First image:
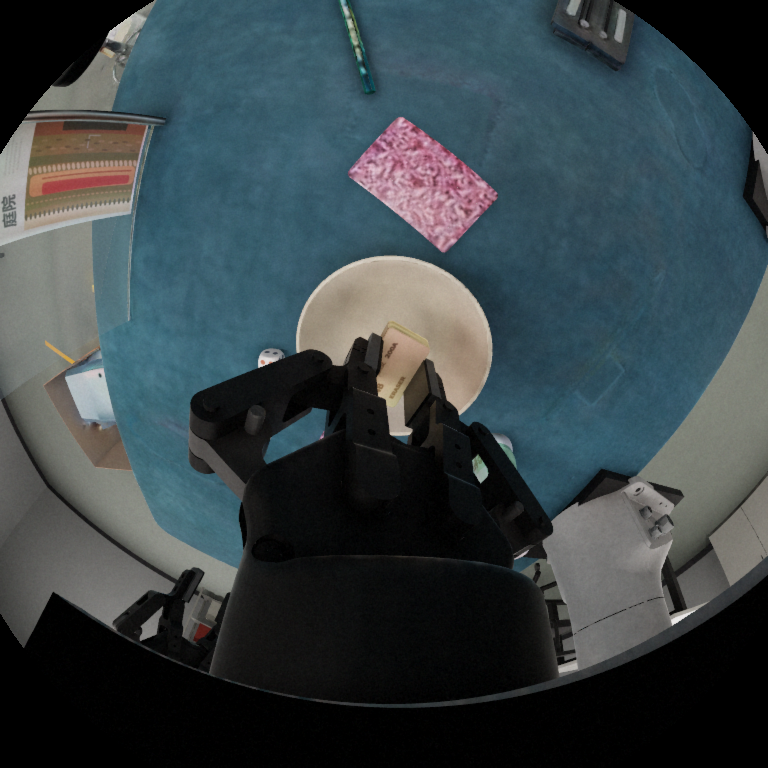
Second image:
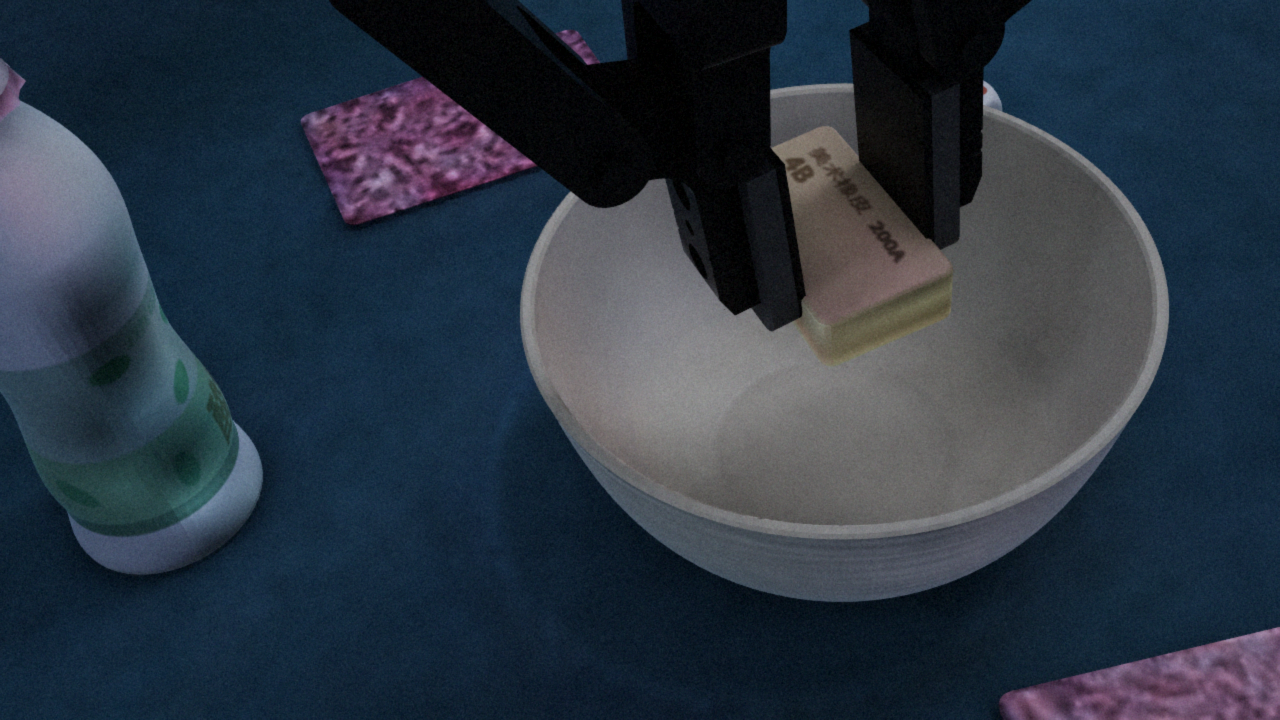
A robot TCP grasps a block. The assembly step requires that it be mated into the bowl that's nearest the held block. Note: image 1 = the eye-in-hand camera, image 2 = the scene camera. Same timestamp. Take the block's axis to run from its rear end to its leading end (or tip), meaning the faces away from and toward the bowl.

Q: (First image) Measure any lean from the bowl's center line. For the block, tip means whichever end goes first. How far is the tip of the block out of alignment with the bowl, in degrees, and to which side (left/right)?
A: 6 degrees, left
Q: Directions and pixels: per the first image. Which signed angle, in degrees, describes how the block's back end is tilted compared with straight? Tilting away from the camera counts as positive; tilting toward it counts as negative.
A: -3°
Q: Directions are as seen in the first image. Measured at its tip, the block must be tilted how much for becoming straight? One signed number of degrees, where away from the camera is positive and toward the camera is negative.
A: -3°
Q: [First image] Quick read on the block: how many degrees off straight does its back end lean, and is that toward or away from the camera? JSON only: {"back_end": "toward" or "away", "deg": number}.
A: {"back_end": "toward", "deg": 3}
